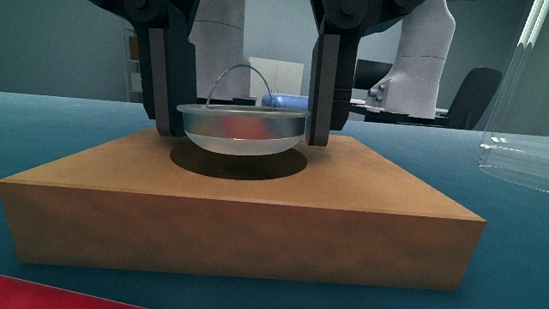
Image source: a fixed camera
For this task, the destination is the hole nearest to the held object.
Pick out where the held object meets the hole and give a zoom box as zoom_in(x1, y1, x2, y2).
zoom_in(90, 40, 350, 300)
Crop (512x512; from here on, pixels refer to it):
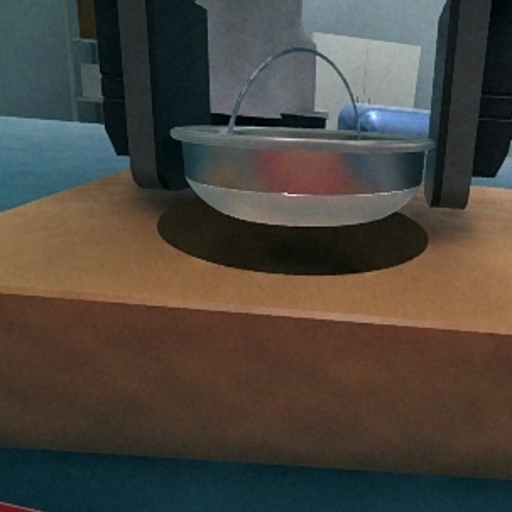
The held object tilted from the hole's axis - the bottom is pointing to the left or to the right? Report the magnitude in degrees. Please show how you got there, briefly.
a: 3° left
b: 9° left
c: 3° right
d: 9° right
Bottom at (306, 206)
30 mm back along its center line: (309, 55)
If it were straight, that would be at (316, 55)
The difference has a component of 7.3 px to the left
At about 5.24 px/mm, that's 7.3 / 5.24 = 1.4 mm
Its tail end leans asin(1.4 / 30) = 3° that way, so its bottom points to the right
Answer: c
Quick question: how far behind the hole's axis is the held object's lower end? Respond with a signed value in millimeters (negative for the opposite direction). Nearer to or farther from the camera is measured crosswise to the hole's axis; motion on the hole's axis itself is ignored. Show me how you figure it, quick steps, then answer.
Bottom at (306, 206), hole at (299, 221)
Gap along the axis ≈ 2.0 mm
Pushed straight in, it lands at (306, 215)
Its miss has a component of 6.6 px away from the viewer
Scale that way ≈ 1.4 px/mm
Offset = 6.6 / 1.4 = 4.7 mm
Answer: 4.7
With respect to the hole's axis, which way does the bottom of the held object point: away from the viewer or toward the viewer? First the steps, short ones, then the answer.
If it were straight, the held object would be seen about 75° from end-on
It's seen about 78° from end-on
Its tail end leans 78 - 75 = 3° away from the viewer, so its bottom points toward the viewer
Answer: toward
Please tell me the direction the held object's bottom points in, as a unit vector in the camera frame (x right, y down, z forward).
[-0.05, 0.97, 0.24]
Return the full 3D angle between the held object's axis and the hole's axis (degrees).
4°
